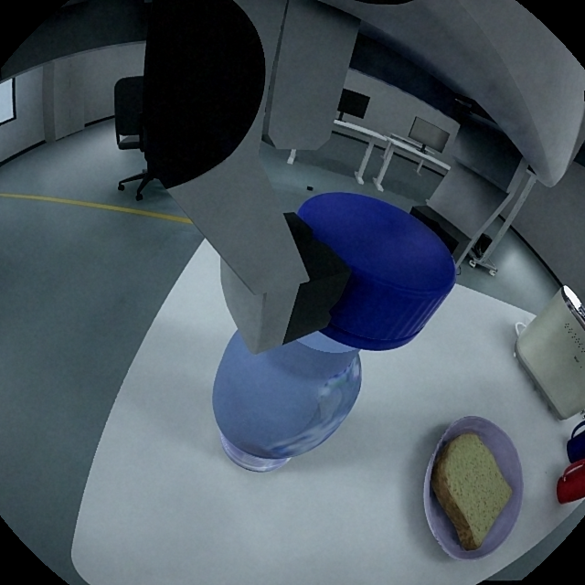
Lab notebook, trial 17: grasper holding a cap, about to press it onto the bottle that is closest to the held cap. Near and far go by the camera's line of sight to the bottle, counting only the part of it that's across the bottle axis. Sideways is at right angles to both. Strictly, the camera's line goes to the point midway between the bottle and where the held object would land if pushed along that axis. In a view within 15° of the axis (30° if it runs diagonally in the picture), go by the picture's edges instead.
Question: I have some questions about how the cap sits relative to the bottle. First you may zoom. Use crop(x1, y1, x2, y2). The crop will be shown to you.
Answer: crop(170, 180, 450, 460)
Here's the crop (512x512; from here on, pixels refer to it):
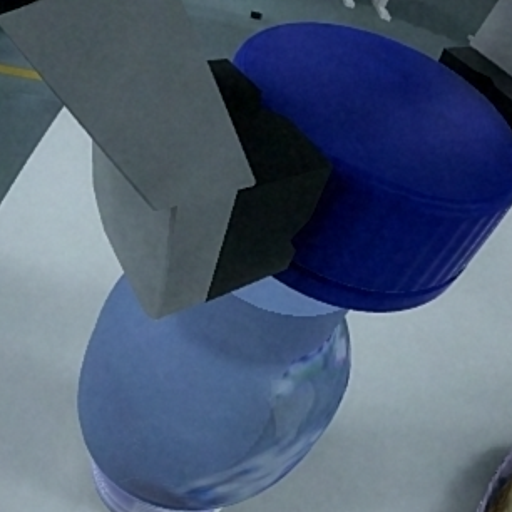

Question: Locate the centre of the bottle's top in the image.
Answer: (282, 233)

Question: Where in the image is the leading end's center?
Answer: (343, 193)

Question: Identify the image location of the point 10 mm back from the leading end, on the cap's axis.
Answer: (369, 140)

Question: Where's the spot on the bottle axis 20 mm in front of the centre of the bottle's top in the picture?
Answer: (324, 144)

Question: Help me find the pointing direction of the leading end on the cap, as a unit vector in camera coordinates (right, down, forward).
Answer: [-0.17, 0.68, 0.71]

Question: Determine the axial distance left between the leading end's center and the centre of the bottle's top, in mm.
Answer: 16.2

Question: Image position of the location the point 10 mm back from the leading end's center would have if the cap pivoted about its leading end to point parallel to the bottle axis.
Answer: (372, 140)

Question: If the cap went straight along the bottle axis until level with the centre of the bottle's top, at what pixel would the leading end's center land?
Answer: (305, 262)

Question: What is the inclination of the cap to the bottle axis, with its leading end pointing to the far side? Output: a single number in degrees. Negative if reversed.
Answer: 2.8

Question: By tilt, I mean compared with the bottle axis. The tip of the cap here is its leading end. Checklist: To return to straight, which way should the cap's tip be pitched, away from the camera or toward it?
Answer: The tip should be pitched 2.8° toward the camera.

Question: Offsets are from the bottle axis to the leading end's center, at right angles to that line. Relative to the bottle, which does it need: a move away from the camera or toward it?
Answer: away

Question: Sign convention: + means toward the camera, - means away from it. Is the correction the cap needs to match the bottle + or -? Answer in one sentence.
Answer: The correction is -.

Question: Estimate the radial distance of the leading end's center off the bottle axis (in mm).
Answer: 6.8
